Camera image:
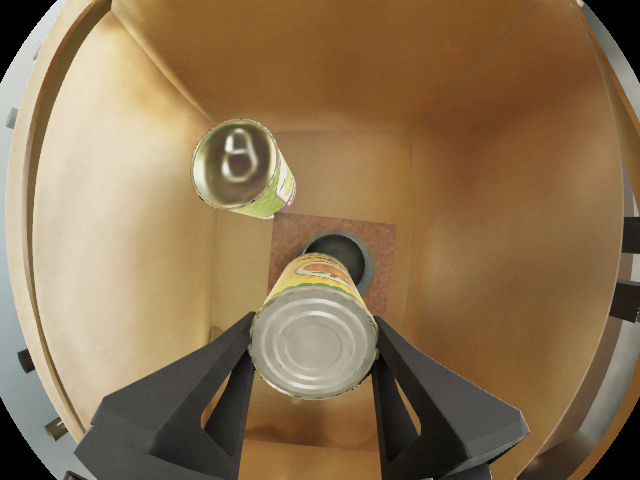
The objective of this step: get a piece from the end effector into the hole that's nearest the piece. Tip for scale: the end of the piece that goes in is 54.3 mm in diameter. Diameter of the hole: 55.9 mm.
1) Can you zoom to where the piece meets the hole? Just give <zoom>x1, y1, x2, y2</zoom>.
<zoom>250, 210, 420, 380</zoom>
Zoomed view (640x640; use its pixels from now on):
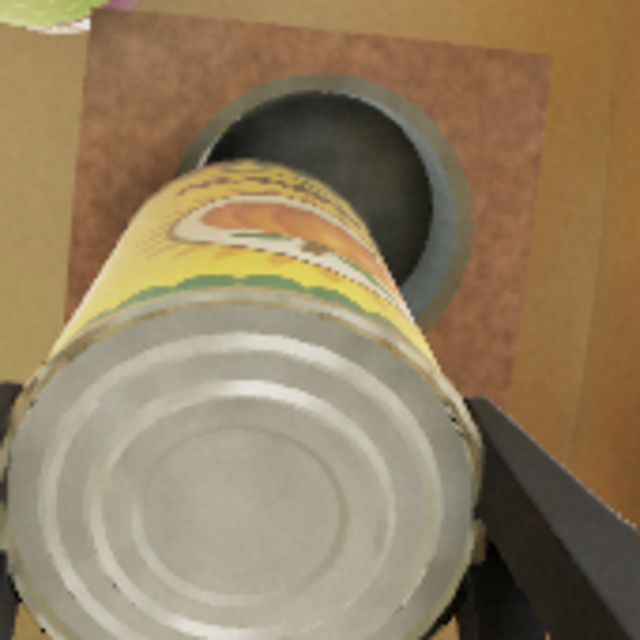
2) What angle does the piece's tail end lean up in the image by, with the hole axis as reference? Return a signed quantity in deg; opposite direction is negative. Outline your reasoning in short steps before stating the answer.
Leading end at (247, 295)
50 mm back along its center line: (243, 394)
If it were straight, that would be at (236, 370)
The difference has a component of 23.5 px down in the image
At about 6.5 px/mm, that's 23.5 / 6.5 = 3.6 mm
Its tail end leans asin(3.6 / 50) = 4° that way, so its leading end points up in the image
So: -4
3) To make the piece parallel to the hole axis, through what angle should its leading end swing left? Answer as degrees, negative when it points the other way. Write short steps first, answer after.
Leading end at (247, 295)
50 mm back along its center line: (243, 394)
If it were straight, that would be at (236, 370)
The difference has a component of 7.1 px right
At about 6.93 px/mm, that's 7.1 / 6.93 = 1.0 mm
Its tail end leans asin(1.0 / 50) = 1° that way, so its leading end points left
So: -1
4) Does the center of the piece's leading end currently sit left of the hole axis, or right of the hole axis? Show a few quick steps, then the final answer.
Leading end at (247, 295), hole at (320, 228)
Gap along the axis ≈ 7.7 mm
Pushed straight in, it lands at (248, 287)
Its miss has a component of 72.1 px left
Scale that way ≈ 4.91 px/mm
Offset = 72.1 / 4.91 = 14.7 mm
So: Left
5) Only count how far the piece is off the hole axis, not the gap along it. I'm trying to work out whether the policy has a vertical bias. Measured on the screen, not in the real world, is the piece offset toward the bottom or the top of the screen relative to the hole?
Bottom
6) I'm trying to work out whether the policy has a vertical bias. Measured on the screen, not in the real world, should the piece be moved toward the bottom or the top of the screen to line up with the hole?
Top
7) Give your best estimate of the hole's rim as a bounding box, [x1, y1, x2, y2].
[183, 90, 455, 360]
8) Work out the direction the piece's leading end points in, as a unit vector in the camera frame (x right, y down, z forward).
[-0.01, -0.10, 1.00]
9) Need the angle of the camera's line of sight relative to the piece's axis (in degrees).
17
